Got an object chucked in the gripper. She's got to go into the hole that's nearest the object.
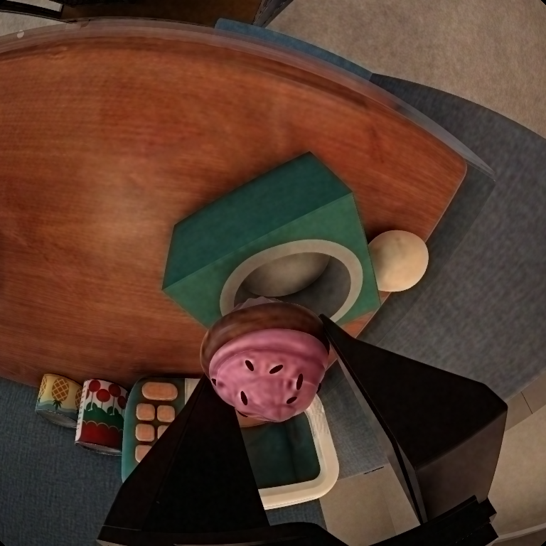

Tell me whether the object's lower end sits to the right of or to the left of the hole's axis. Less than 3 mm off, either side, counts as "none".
left
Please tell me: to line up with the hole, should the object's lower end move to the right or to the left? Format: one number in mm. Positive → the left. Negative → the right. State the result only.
-18.7
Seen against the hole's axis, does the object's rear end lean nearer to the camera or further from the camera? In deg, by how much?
11° nearer
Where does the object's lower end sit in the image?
[258, 318]
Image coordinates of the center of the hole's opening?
[294, 299]
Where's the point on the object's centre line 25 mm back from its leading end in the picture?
[266, 358]
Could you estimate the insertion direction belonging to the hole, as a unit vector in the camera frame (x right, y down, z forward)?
[-0.18, -0.66, 0.73]
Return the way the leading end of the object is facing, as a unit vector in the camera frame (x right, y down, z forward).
[-0.17, -0.51, 0.85]
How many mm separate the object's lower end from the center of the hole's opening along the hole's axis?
4.5 mm
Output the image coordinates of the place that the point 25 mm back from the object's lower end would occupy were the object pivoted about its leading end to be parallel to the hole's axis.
[268, 365]
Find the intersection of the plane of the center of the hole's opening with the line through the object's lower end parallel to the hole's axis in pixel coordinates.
[257, 311]
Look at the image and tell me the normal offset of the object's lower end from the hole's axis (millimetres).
18.7
